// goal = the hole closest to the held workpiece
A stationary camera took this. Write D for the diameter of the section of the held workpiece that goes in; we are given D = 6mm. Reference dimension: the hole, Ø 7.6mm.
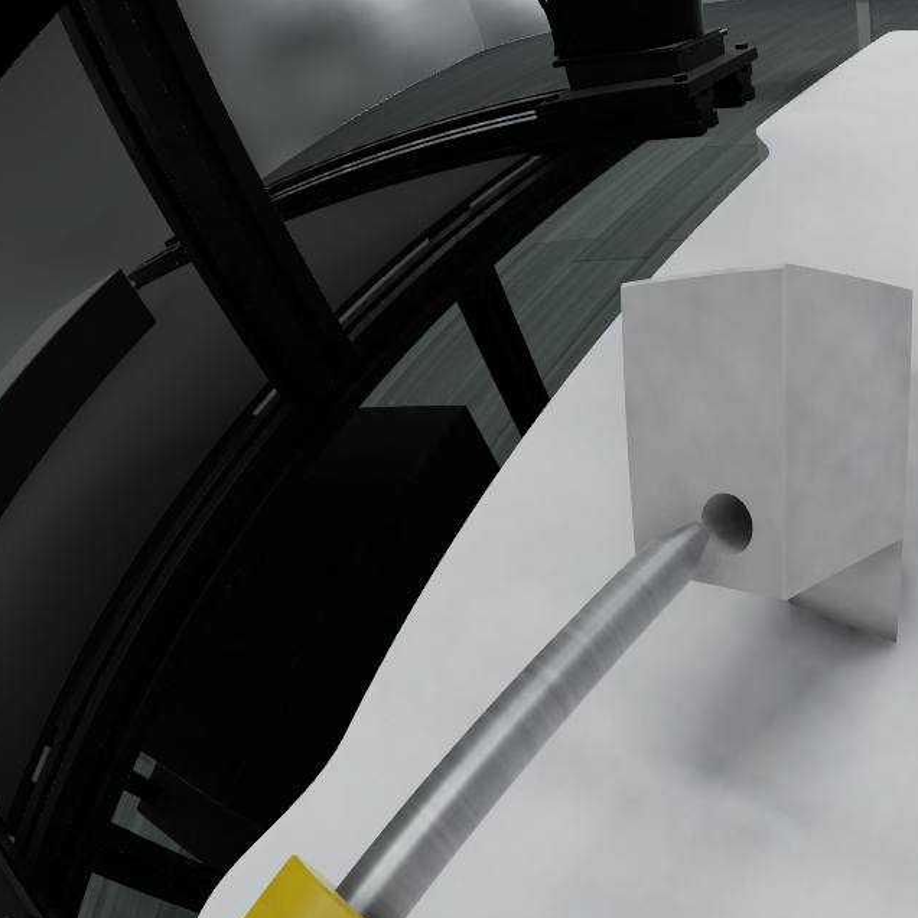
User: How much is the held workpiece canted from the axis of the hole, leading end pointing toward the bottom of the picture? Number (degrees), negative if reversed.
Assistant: -19.6

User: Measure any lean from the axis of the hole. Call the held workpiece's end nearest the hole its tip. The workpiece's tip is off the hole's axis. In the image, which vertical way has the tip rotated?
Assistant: Up

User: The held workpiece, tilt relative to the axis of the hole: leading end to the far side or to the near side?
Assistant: near side

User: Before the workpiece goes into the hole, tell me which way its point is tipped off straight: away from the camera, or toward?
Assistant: Toward

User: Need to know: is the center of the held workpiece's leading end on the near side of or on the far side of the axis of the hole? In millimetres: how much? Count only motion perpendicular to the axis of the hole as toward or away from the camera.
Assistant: near side, 1.8 mm

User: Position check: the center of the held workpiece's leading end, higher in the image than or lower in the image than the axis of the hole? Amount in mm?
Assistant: higher, 0.3 mm

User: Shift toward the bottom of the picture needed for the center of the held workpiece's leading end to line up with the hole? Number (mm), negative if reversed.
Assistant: +0.3
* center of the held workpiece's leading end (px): (700, 530)
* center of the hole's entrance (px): (726, 524)
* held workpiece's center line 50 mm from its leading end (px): (370, 905)
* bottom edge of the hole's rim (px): (737, 554)
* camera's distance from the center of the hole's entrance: 8.4 cm
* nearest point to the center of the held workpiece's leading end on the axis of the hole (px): (690, 537)
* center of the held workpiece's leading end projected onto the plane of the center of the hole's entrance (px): (737, 517)
